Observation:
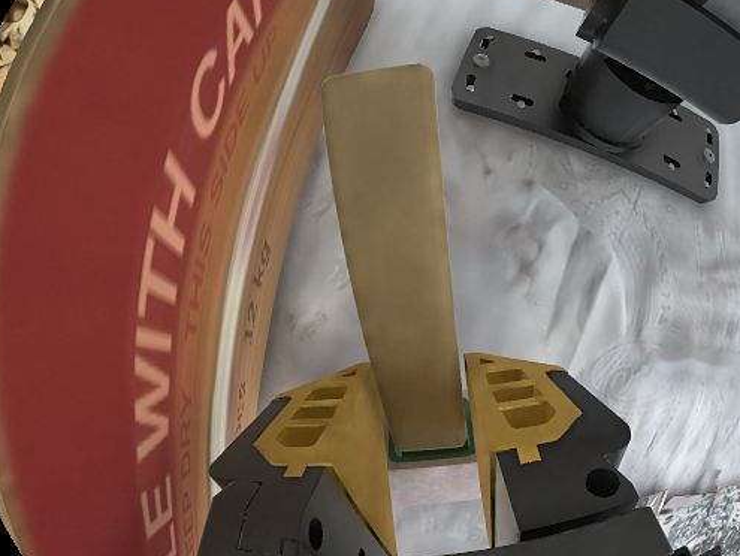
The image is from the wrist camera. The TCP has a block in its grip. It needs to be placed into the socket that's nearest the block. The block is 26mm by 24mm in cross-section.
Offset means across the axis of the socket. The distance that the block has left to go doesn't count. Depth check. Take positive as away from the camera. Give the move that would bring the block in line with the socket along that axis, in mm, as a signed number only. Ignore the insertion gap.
+3.9

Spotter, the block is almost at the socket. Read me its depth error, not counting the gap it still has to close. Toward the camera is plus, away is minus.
+3.9 mm

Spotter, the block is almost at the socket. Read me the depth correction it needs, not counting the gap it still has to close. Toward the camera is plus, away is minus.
-3.9 mm

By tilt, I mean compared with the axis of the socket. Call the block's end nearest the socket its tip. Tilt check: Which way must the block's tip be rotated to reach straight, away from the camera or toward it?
The tip must be rotated 2° away from the camera.
